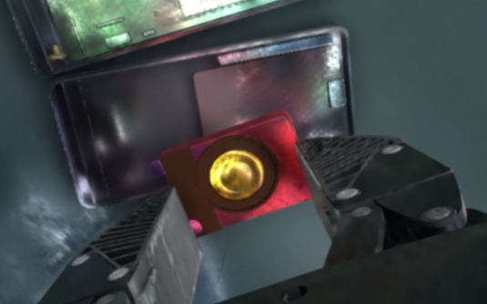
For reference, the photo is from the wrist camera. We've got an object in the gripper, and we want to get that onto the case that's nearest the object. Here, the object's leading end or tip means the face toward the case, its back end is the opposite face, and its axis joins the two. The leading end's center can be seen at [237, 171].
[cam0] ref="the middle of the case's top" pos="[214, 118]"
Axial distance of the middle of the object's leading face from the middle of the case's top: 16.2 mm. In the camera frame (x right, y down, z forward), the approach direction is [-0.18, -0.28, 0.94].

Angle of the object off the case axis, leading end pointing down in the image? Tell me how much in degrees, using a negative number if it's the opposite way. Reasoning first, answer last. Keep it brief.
Leading end at [237, 171]
10 mm back along its center line: [238, 181]
If it were straight, that would be at [243, 181]
The difference has a component of 0.4 px down in the image
At about 2.76 px/mm, that's 0.4 / 2.76 = 0.1 mm
Its back end leans asin(0.1 / 10) = 1° that way, so its leading end points up in the image
So: -1
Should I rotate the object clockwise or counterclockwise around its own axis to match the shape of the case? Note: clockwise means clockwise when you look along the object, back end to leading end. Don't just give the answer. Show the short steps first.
Across its leading end, its midline runs from [176, 191] to [300, 150]
Matched to the case, that would run from [172, 181] to [302, 160]
So it's rolled about 10° counterclockwise
So: clockwise
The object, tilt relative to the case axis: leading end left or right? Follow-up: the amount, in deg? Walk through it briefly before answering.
Leading end at [237, 171]
10 mm back along its center line: [238, 181]
If it were straight, that would be at [243, 181]
The difference has a component of 4.7 px left
At about 2.9 px/mm, that's 4.7 / 2.9 = 1.6 mm
Its back end leans asin(1.6 / 10) = 9° that way, so its leading end points right
So: right, 9°
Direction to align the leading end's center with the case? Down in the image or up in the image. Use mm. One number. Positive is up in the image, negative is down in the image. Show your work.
Leading end at [237, 171], case at [214, 118]
Gap along the axis ≈ 16.2 mm
Pushed straight on, it lands at [229, 157]
Its miss has a component of 39.7 px down in the image
Scale that way ≈ 2.51 px/mm
Offset = 39.7 / 2.51 = 15.8 mm
So: 15.8
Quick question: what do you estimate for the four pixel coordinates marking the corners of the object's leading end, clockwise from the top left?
[159, 151], [286, 107], [313, 190], [192, 230]
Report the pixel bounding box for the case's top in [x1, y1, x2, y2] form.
[43, 23, 359, 212]
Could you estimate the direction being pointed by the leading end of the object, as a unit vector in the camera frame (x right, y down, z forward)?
[-0.02, -0.30, 0.95]
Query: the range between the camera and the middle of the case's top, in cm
18.4 cm
